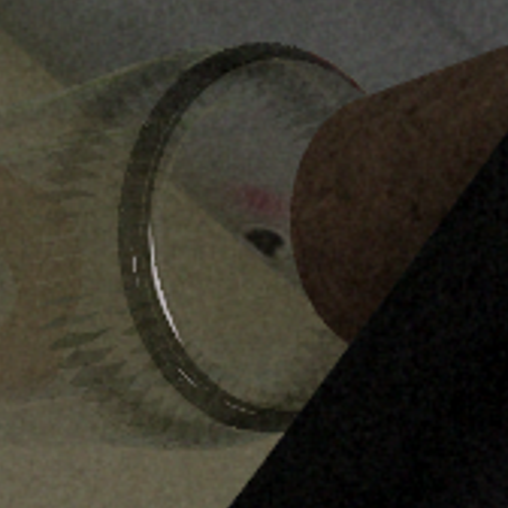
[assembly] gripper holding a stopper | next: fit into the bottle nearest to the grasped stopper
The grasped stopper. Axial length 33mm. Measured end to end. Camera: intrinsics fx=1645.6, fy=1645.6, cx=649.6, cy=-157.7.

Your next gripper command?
Move the stopper 4 mm away from the viewer. Then push it straight in.
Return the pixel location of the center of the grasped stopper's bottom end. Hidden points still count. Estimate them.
[381, 224]
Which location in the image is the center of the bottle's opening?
[293, 228]
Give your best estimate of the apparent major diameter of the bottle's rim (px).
308
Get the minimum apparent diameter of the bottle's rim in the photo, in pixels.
236
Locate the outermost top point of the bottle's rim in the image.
[276, 77]
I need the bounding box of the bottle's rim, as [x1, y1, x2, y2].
[166, 79, 402, 385]
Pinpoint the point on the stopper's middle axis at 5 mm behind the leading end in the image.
[434, 216]
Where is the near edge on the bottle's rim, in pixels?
[165, 249]
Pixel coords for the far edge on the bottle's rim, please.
[403, 211]
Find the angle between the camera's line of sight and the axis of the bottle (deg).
40
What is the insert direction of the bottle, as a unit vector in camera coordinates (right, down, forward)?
[-0.78, 0.24, 0.57]
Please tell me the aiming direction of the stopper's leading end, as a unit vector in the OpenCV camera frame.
[-0.78, 0.24, 0.58]
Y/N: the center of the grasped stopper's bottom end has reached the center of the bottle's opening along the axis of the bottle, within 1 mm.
no
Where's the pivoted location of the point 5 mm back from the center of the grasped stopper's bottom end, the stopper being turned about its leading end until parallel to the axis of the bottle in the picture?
[434, 216]
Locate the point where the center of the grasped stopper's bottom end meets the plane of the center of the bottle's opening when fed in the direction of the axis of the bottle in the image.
[253, 244]
